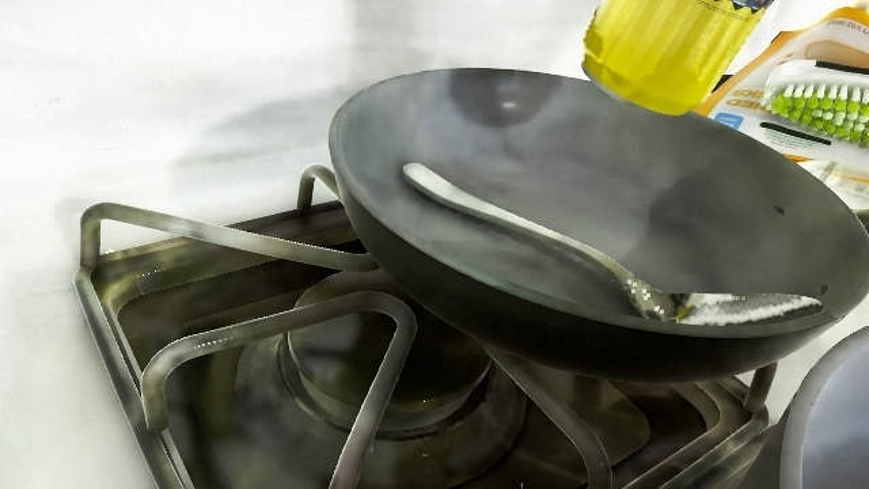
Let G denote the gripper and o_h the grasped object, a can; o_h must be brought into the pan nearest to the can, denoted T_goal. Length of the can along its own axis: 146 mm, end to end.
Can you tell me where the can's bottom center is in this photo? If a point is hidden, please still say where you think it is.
(631,87)
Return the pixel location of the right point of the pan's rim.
(860,233)
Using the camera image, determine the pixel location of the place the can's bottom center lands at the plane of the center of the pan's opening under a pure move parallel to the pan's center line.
(615,135)
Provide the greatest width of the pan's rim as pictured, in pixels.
541 px
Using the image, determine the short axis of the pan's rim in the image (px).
220 px
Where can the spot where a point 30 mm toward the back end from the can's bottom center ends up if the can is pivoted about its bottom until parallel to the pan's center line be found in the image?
(654,14)
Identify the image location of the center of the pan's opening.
(592,160)
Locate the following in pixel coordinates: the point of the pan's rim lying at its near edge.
(544,298)
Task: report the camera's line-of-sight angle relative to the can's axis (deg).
73°
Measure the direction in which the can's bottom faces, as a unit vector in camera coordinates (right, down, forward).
[-0.34, 0.73, 0.60]
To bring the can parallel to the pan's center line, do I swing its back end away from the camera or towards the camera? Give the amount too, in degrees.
away, 1°
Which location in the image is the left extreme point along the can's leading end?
(579,61)
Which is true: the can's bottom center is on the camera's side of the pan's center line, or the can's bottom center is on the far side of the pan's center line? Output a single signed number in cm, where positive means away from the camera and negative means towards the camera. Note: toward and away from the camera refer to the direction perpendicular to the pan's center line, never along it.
+3.4
